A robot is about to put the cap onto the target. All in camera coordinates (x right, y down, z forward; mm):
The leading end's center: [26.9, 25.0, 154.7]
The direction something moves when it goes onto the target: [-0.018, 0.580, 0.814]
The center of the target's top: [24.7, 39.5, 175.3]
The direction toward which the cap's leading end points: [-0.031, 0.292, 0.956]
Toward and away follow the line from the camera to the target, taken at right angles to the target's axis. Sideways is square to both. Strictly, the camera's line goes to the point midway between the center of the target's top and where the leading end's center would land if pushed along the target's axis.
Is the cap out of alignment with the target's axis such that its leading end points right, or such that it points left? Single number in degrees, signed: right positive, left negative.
-8
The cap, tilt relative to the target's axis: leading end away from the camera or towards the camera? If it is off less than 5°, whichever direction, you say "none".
Away
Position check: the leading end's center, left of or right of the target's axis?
Right
